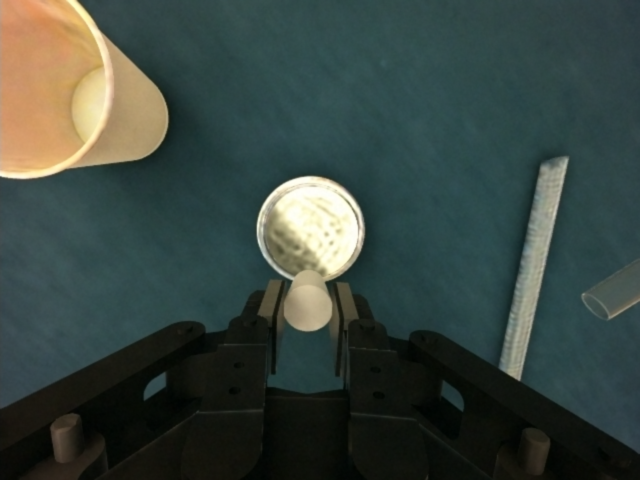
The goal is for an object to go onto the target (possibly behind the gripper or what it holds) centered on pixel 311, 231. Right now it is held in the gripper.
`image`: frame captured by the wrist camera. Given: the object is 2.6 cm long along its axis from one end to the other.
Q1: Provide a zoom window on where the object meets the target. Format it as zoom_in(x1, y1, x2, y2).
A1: zoom_in(180, 160, 450, 430)
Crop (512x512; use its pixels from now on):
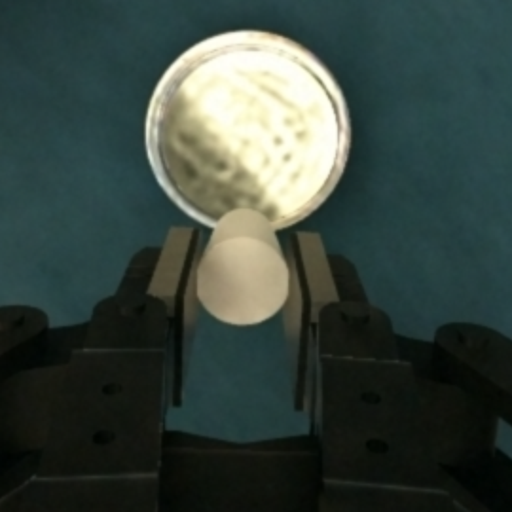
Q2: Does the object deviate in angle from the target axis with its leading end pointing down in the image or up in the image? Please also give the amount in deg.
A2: Up, 7 deg
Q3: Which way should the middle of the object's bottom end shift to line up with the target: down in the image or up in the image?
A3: Up
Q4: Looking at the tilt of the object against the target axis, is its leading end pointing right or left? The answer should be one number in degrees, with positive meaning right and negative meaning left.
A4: 1
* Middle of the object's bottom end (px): (243, 235)
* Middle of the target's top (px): (248, 135)
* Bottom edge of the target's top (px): (249, 225)
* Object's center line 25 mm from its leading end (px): (242, 281)
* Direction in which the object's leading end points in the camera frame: [-0.02, -0.28, 0.96]
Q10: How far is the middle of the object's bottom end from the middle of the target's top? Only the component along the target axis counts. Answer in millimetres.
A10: Hard to tell from nearly end-on: about 19 to 40 mm. A look from the side would help.
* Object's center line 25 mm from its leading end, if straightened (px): (245, 267)
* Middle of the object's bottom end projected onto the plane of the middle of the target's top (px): (242, 205)
